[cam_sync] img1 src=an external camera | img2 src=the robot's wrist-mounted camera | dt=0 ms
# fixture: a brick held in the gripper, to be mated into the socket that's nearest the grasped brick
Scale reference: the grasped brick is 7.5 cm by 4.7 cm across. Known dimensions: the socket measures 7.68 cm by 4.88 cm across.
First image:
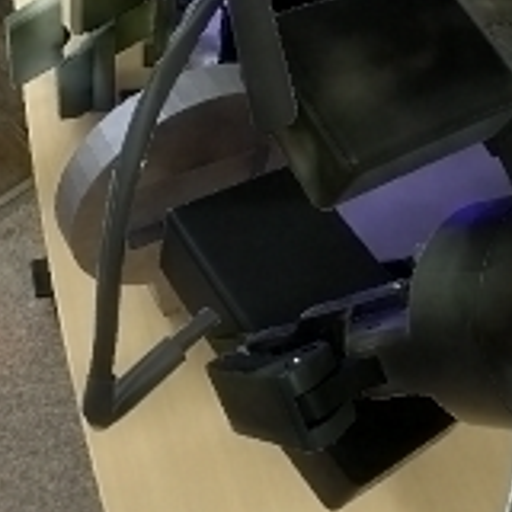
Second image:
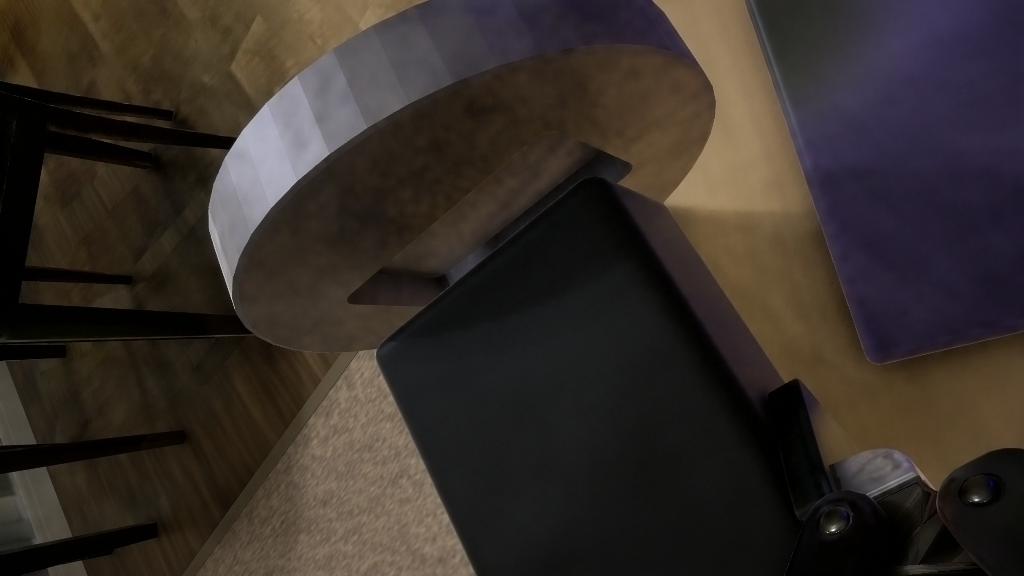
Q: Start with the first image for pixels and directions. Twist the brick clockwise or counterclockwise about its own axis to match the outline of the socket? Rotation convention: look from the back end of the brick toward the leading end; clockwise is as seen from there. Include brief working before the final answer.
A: Across its leading end, its midline runs from [160, 235] to [285, 186]
Matched to the socket, that would run from [160, 237] to [285, 184]
So it's rolled about 3° clockwise
Final answer: Counterclockwise

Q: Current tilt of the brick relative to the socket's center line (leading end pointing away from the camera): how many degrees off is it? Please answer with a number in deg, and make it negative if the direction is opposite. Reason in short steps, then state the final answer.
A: If it were straight, the brick would be seen about 61° from end-on
It's seen about 64° from end-on
Its back end leans 64 - 61 = 3° away from the camera, so its leading end points toward the camera
Final answer: -3

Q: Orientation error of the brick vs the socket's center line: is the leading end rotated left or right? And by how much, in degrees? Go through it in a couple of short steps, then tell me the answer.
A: Leading end at [225, 210]
50 mm back along its center line: [283, 290]
If it were straight, that would be at [280, 289]
The difference has a component of 2.3 px right
At about 2.2 px/mm, that's 2.3 / 2.2 = 1.0 mm
Its back end leans asin(1.0 / 50) = 1° that way, so its leading end points left
Final answer: Left, 1 degree

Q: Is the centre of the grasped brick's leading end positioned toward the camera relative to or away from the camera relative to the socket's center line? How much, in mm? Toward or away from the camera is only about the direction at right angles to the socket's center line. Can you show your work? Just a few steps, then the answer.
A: The first image: leading end at [225, 210], socket at [199, 198]
The second image: leading end at [516, 270], socket at [490, 234]
Let g be the gap along the axis, d the offset away from the first image's camera, and s the offset to the right in the first image
s ≈ 7.4 mm
In the first image it looks 11.9 mm out along the axis: 0.86 g + 0.52 d - 0.01 s = 11.9
In the second image it looks 1.9 mm across the axis (right is positive): 0.81 d + 0.59 s = 1.9
Solving: g = 15.8 mm, d = -3.0 mm
Final answer: Toward, 3.0 mm

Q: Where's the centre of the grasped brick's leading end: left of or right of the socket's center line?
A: Right

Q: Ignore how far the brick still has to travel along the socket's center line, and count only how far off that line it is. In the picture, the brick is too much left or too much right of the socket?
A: Too much right
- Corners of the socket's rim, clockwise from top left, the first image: [129, 191], [272, 142], [257, 203], [128, 252]
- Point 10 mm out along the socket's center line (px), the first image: [208, 212]
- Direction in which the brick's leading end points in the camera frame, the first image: [-0.59, -0.68, 0.45]
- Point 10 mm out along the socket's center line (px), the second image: [505, 265]
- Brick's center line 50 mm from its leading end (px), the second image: [615, 444]
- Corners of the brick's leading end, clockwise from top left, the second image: [368, 347], [587, 167], [657, 198], [467, 341]
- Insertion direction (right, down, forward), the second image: [-0.41, -0.85, 0.33]
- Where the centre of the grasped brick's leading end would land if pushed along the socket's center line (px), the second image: [491, 220]
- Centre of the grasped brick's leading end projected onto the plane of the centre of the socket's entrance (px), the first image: [209, 187]

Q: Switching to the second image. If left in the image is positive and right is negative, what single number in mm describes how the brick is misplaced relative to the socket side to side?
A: -1.9 mm

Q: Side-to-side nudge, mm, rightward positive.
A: -1.9 mm
